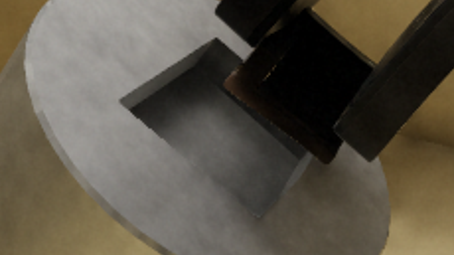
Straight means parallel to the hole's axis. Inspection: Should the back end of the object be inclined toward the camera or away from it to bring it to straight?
The back end should be inclined 12° toward the camera.

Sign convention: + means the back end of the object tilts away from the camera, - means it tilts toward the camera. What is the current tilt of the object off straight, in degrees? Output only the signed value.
+12

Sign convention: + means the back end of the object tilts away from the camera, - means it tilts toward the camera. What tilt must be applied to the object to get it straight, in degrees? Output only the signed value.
-12

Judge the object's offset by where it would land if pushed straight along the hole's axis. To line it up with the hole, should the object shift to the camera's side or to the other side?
the camera's side

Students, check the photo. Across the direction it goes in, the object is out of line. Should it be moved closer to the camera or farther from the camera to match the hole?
Closer

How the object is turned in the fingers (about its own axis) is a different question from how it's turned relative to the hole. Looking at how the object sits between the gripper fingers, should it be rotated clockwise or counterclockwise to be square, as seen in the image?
Clockwise

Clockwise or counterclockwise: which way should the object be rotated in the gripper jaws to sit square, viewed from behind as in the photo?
Clockwise

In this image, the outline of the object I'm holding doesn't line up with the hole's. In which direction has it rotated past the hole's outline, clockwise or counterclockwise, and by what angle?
Counterclockwise, 6°.

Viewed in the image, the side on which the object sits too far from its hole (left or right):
Right
